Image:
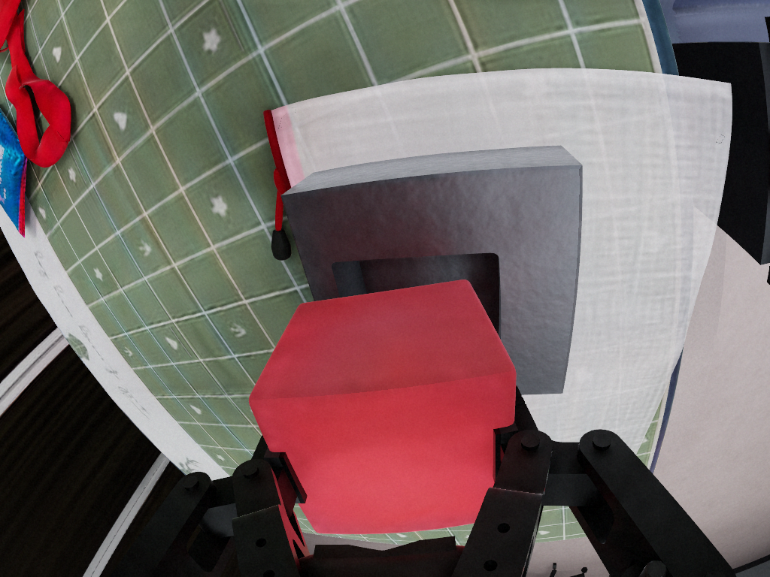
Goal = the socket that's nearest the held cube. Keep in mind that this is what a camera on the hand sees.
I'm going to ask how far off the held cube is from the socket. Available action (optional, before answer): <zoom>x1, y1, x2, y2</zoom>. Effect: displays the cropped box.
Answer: <zoom>220, 200, 590, 570</zoom>
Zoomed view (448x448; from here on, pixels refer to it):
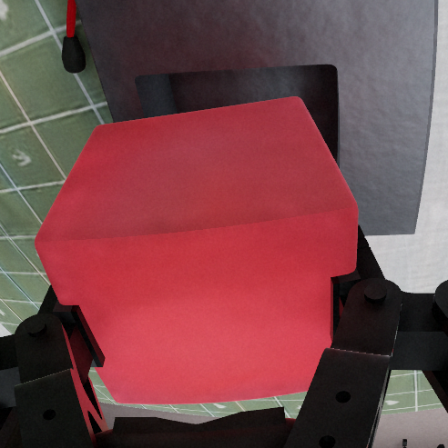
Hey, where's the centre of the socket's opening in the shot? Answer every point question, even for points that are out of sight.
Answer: [243, 151]
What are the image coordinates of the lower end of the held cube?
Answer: [210, 195]
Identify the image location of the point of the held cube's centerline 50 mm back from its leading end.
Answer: [211, 291]
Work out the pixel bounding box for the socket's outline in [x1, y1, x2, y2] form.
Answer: [132, 63, 340, 216]
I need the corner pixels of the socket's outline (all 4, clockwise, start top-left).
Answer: [132, 75], [337, 63], [340, 216], [174, 214]
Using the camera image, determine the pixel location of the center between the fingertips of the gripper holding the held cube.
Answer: [209, 250]
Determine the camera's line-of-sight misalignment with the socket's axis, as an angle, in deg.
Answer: 39°
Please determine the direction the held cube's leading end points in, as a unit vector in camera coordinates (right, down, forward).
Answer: [0.02, -0.38, 0.93]
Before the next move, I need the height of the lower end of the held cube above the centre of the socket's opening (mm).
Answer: 25.8 mm
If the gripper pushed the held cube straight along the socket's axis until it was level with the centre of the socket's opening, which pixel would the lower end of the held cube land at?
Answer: [223, 152]
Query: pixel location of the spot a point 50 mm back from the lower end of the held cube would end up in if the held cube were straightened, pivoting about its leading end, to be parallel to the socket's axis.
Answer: [175, 307]
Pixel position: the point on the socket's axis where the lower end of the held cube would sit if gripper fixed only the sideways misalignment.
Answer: [233, 194]
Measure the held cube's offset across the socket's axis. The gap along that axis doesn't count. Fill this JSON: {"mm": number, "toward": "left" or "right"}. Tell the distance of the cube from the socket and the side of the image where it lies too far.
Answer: {"mm": 8.0, "toward": "left"}
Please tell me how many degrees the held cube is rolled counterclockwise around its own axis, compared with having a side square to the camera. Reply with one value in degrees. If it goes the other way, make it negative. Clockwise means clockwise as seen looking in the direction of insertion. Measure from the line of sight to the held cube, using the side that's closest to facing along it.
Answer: 8
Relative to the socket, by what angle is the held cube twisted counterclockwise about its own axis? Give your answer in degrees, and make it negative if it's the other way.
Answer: 0
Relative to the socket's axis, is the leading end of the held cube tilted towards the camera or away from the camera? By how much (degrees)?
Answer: Away, 13°
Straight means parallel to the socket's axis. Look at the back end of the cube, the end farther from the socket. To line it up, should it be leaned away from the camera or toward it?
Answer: Away
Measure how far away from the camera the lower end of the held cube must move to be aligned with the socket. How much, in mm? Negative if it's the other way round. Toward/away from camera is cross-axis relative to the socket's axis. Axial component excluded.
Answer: -3.1
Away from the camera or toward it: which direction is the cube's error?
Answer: Away from the camera.
